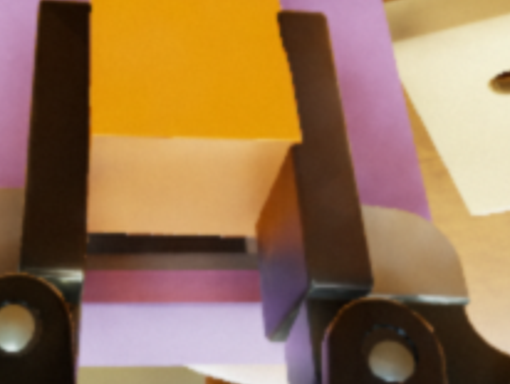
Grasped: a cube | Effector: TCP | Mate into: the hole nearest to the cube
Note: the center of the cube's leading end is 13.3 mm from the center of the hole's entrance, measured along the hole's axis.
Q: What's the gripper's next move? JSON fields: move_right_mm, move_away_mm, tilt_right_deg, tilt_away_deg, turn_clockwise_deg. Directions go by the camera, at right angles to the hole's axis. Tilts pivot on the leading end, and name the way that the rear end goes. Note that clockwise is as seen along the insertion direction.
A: {"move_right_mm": -0.3, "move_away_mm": 4.1, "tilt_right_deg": -1, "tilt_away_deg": -6, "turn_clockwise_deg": -1}
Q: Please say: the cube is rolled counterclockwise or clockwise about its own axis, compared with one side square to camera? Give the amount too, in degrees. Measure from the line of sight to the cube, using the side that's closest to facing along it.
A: 13.5 degrees counterclockwise
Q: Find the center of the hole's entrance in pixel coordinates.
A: (165, 163)
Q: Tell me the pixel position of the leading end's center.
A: (168, 152)
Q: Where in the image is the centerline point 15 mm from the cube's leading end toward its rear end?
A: (180, 94)
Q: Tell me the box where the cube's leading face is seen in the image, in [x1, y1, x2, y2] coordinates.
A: [81, 75, 264, 237]
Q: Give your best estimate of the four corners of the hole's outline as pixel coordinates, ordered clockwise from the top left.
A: (75, 83), (244, 82), (264, 253), (75, 254)
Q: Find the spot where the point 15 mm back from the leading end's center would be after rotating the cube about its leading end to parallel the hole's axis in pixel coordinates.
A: (176, 104)
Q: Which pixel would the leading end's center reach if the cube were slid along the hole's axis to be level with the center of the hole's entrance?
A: (162, 188)
